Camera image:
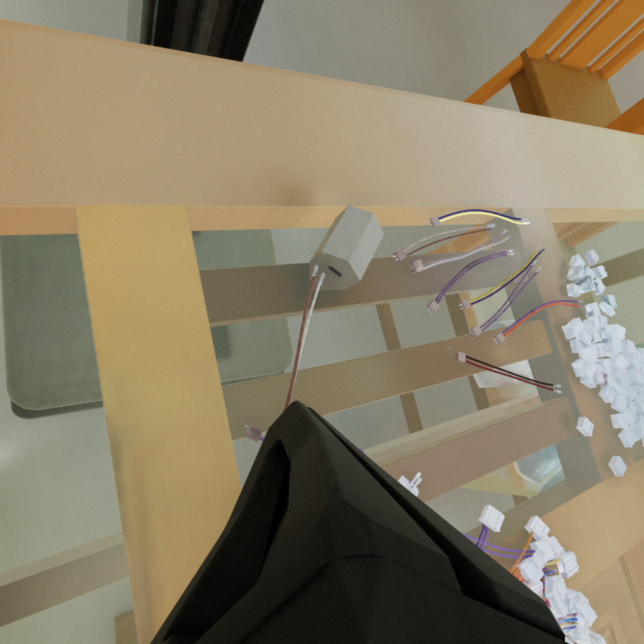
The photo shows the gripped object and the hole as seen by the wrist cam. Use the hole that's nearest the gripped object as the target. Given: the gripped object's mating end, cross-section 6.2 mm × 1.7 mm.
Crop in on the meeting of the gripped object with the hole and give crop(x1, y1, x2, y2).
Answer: crop(260, 220, 360, 320)
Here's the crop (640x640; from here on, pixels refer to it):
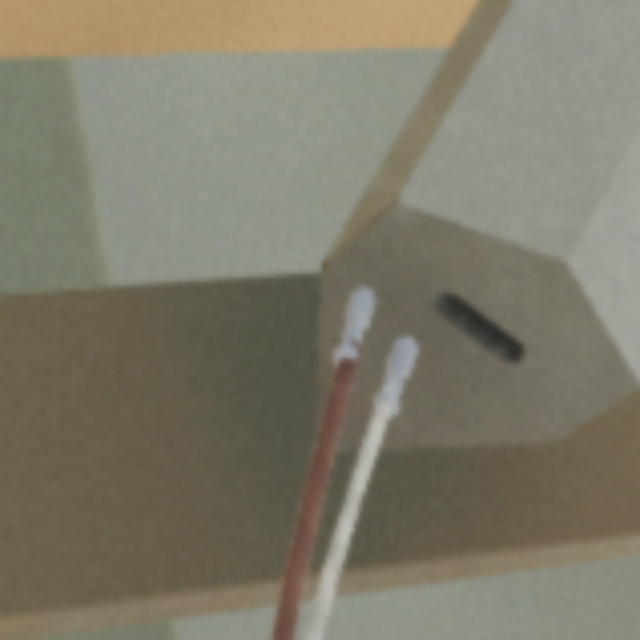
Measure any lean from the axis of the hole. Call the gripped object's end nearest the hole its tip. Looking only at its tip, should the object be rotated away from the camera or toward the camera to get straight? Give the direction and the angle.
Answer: Toward the camera, 17°
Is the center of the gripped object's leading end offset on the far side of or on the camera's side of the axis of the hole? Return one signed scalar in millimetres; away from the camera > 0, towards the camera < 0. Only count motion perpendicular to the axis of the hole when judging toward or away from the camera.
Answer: -1.3
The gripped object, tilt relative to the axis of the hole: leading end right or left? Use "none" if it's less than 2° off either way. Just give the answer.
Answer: left
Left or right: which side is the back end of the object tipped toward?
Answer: Right
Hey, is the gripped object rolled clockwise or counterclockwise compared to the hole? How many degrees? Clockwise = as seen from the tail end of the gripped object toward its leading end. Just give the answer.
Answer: clockwise, 17°
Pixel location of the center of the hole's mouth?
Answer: [479, 327]
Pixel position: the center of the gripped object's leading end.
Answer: [386, 316]
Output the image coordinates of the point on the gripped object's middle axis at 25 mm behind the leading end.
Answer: [316, 577]
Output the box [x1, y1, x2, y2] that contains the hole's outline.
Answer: [431, 291, 526, 363]
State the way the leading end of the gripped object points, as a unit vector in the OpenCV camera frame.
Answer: [0.17, -0.73, 0.66]
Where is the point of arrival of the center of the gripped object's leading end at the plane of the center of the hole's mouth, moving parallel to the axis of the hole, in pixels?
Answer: [409, 276]
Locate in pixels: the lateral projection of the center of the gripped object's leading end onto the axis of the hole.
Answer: [457, 368]
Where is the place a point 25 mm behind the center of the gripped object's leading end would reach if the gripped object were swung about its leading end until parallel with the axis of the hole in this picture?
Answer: [222, 603]
